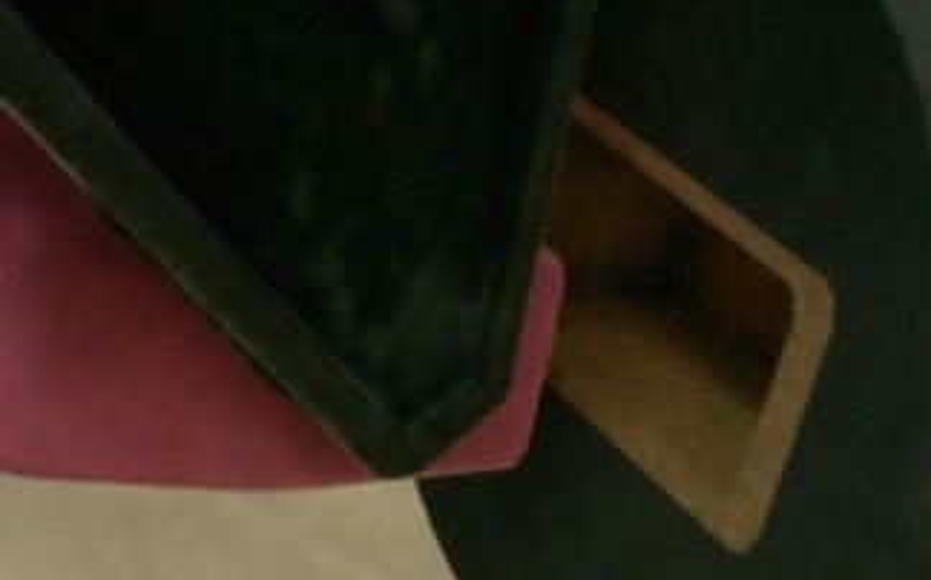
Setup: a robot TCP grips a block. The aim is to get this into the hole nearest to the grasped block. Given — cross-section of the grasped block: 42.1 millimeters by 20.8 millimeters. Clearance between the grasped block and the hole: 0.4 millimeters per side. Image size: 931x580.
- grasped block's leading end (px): (431, 266)
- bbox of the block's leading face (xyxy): [309, 76, 577, 474]
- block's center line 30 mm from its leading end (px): (103, 274)
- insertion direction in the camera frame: [0.70, -0.06, 0.71]
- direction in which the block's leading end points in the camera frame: [0.72, -0.09, 0.68]
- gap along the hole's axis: 10.7 mm
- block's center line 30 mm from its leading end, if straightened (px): (107, 261)
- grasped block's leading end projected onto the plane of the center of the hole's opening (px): (530, 267)

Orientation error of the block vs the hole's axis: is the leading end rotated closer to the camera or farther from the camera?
closer

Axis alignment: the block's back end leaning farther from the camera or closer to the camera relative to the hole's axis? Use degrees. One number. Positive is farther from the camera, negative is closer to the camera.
2

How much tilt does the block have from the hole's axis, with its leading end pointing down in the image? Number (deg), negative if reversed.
-2

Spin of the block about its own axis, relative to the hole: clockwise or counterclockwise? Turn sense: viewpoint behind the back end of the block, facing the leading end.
counterclockwise

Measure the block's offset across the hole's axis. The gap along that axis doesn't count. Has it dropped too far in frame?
No

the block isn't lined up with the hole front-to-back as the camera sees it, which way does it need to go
forward, toward the camera
